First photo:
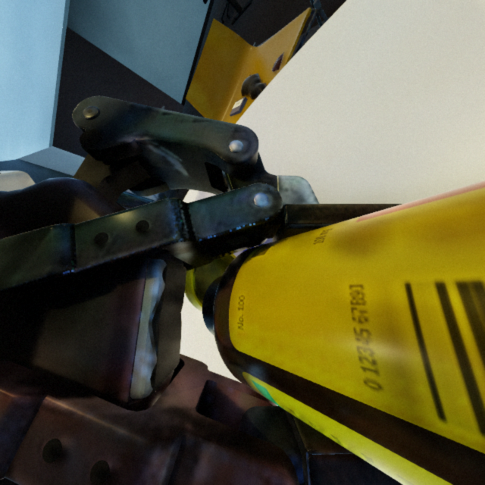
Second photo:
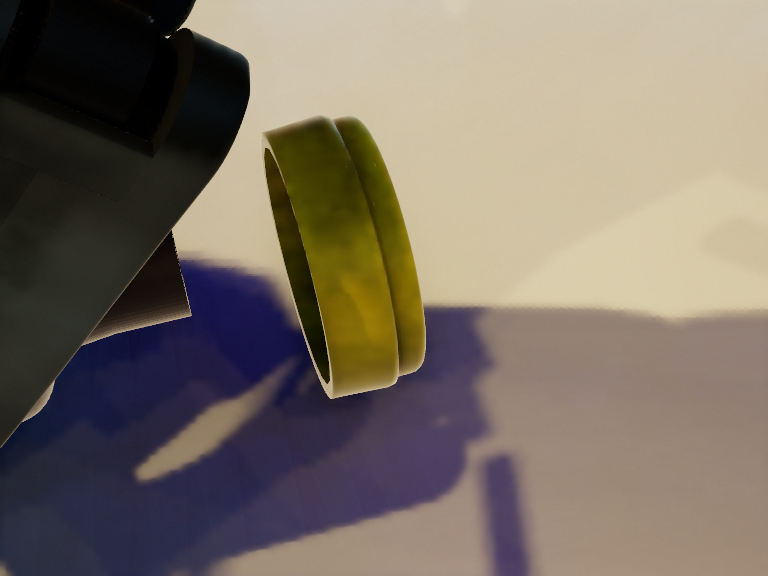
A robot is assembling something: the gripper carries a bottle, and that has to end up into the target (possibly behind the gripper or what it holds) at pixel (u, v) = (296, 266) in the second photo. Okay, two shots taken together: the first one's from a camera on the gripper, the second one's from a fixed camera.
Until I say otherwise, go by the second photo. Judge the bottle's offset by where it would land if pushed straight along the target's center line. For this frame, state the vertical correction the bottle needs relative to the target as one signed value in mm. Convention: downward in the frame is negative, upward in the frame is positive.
-11.8 mm

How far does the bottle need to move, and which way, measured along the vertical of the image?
11.8 mm toward the bottom

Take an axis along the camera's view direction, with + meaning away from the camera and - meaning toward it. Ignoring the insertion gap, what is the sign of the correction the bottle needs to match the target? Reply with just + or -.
-
